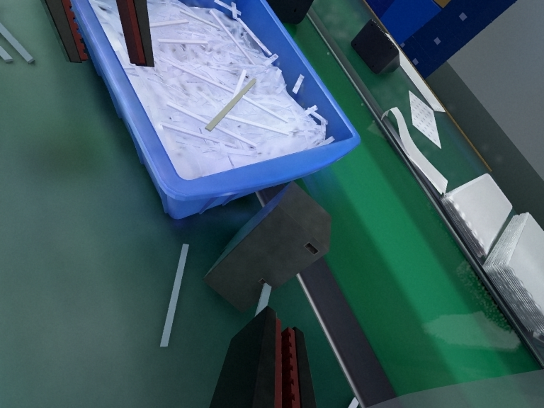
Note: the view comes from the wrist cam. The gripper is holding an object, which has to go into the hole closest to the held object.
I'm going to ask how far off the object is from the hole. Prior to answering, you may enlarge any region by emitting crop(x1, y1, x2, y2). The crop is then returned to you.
crop(220, 240, 320, 340)
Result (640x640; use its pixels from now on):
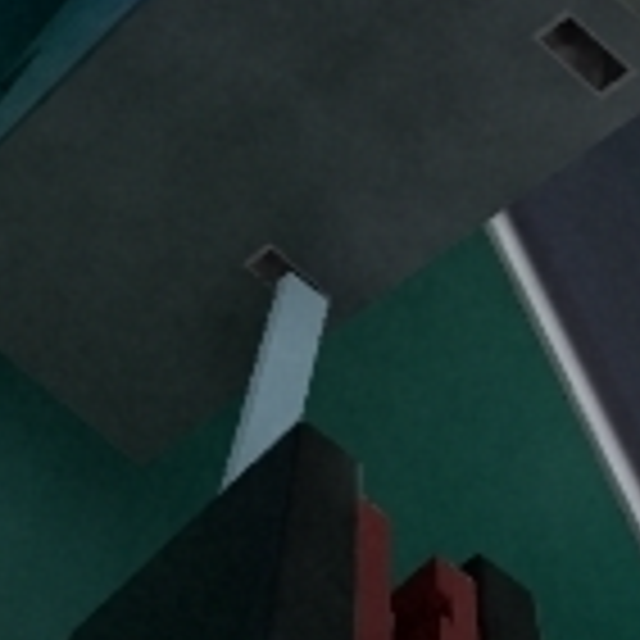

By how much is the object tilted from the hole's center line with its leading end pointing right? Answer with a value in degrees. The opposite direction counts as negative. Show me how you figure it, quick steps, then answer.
Leading end at [304, 290]
10 mm back along its center line: [278, 388]
If it were straight, that would be at [268, 382]
The difference has a component of 11.6 px right
At about 12.87 px/mm, that's 11.6 / 12.87 = 0.9 mm
Its tail end leans asin(0.9 / 10) = 5° that way, so its leading end points left
Answer: -5
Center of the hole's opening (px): [287, 280]
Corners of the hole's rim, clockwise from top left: [249, 265], [271, 248], [324, 294], [302, 311]
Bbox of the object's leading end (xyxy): [280, 271, 328, 308]
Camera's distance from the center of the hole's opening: 12.8 cm
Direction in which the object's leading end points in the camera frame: [0.18, -0.44, 0.88]

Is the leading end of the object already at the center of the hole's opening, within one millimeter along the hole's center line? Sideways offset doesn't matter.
Yes
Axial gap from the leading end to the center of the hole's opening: 0.2 mm
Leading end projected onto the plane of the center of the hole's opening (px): [305, 288]
